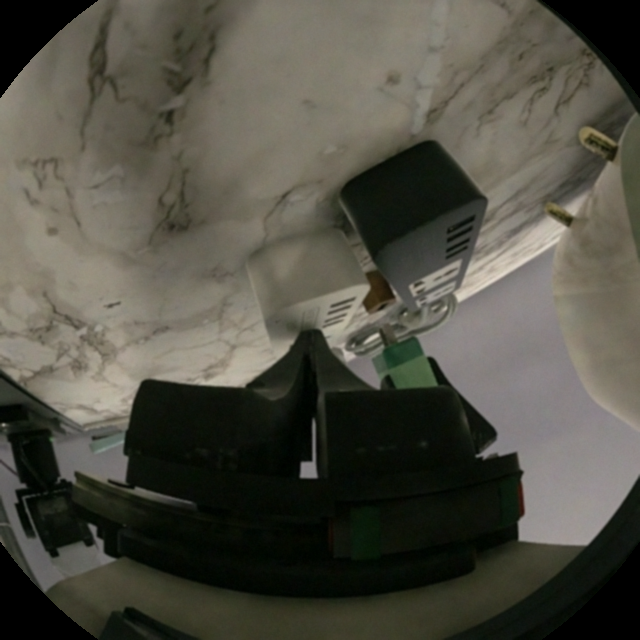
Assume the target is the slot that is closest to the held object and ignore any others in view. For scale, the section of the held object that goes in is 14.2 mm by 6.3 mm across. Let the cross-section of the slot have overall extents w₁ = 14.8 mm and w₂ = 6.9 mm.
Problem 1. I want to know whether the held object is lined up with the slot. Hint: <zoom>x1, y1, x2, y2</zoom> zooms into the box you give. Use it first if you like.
<zoom>320, 270, 440, 390</zoom>
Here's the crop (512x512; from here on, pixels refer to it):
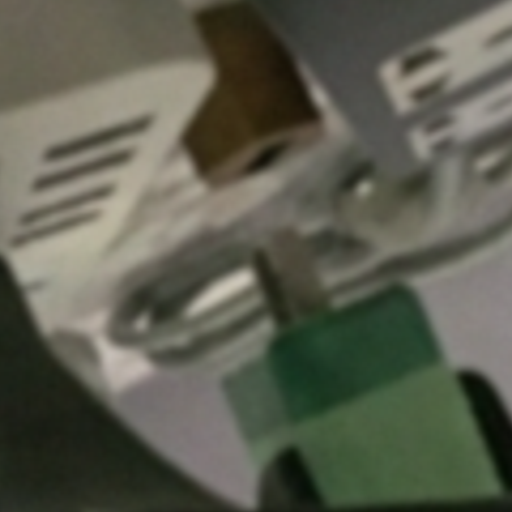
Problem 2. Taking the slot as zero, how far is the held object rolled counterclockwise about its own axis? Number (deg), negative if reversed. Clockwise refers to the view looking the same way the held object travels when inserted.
8
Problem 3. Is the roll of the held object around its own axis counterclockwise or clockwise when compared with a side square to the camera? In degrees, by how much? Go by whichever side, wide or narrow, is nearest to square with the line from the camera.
Clockwise, 19 deg
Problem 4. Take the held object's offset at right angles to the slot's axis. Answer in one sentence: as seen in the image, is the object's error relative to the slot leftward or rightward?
Its error is leftward.
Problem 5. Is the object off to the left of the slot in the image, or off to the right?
It's off to the left.
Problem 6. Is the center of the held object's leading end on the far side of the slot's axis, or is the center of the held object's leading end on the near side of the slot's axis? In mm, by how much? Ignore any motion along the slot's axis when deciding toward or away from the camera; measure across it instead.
Can't tell exactly from this view: probably between 10.0 mm to the near side and 4.0 mm to the far side. A closer look or another angle would help.
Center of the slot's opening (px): (266, 157)
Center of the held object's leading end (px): (268, 237)
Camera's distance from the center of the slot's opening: 19.5 cm
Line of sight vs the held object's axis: 81 deg
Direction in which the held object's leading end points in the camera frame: [-0.35, -0.90, 0.26]
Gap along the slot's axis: 13.0 mm
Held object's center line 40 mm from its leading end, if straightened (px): (365, 461)
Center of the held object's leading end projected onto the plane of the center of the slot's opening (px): (236, 167)
